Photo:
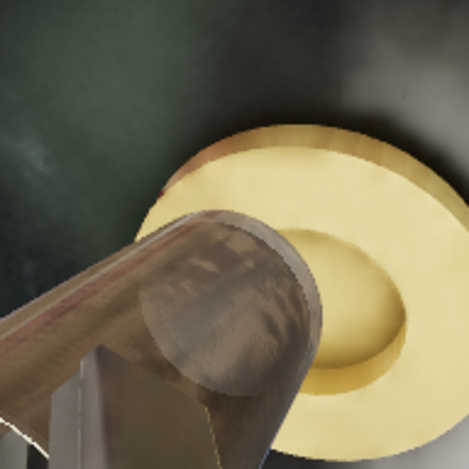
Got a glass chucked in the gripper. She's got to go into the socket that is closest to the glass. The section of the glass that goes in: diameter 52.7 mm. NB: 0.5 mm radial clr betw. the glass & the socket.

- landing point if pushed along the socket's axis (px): (237,280)
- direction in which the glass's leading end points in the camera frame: [0.48, -0.18, 0.86]
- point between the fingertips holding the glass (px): (93,444)
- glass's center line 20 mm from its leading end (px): (200,331)
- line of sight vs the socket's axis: 37°

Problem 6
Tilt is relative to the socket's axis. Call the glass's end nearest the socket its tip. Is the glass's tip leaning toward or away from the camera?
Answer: It's leaning away from the camera.

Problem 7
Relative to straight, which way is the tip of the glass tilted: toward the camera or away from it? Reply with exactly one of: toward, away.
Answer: away

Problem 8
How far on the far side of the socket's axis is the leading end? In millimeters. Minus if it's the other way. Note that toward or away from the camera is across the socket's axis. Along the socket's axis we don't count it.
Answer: -3.8

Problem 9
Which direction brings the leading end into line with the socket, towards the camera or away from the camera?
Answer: away
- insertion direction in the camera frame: [0.31, -0.36, 0.88]
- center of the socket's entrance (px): (303,314)
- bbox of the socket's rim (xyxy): [207, 228, 406, 395]
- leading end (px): (231,298)
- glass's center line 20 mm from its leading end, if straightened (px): (214,345)
